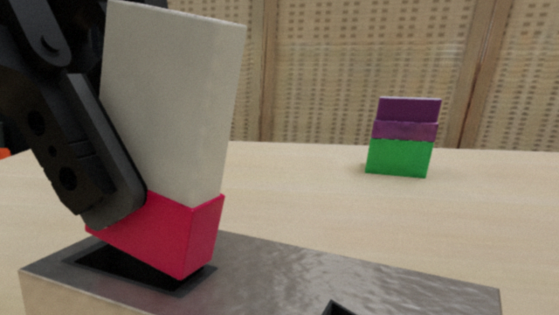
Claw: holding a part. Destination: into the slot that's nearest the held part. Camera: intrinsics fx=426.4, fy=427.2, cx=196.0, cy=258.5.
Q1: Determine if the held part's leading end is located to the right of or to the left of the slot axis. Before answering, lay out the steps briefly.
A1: Bottom at (147, 245), slot at (138, 264)
Gap along the axis ≈ 7.7 mm
Pushed straight in, it lands at (148, 267)
Its miss has a component of 10.3 px right
Scale that way ≈ 3.08 px/mm
Offset = 10.3 / 3.08 = 3.3 mm
So: right

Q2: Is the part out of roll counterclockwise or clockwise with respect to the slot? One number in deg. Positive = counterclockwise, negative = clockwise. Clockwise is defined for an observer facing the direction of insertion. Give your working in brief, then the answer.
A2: Across its bottom, its midline runs from (103, 223) to (197, 270)
Matched to the slot, that would run from (101, 223) to (198, 269)
So it's rolled about 3° clockwise
So: -3

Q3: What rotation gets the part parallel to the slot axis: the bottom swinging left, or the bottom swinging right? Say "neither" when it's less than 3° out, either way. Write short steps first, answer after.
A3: Bottom at (147, 245)
50 mm back along its center line: (168, 77)
If it were straight, that would be at (139, 73)
The difference has a component of 27.8 px right
At about 3.81 px/mm, that's 27.8 / 3.81 = 7.3 mm
Its back end leans asin(7.3 / 50) = 8° that way, so its bottom points left
So: right

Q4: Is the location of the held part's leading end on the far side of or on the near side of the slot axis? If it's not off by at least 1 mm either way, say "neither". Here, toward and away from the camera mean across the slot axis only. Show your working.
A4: Bottom at (147, 245), slot at (138, 264)
Gap along the axis ≈ 7.7 mm
Pushed straight in, it lands at (148, 267)
Its miss has a component of 3.2 px to the near side
Scale that way ≈ 1.34 px/mm
Offset = 3.2 / 1.34 = 2.4 mm
So: near side

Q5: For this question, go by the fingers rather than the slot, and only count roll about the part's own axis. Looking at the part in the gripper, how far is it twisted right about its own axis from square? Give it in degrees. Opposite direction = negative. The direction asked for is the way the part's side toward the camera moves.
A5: -2

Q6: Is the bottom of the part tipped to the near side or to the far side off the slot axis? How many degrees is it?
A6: far side, 7°

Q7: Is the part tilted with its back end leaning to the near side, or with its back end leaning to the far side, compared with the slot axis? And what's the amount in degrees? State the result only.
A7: near side, 7°

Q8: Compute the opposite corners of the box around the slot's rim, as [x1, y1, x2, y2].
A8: [72, 242, 205, 292]

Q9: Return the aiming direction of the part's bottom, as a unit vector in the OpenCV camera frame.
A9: [-0.16, 0.85, 0.51]

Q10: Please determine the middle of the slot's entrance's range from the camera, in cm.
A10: 14.2 cm

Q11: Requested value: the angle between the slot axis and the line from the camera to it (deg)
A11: 64°

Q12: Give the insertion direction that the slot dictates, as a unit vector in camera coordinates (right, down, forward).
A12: [0.00, 0.91, 0.42]
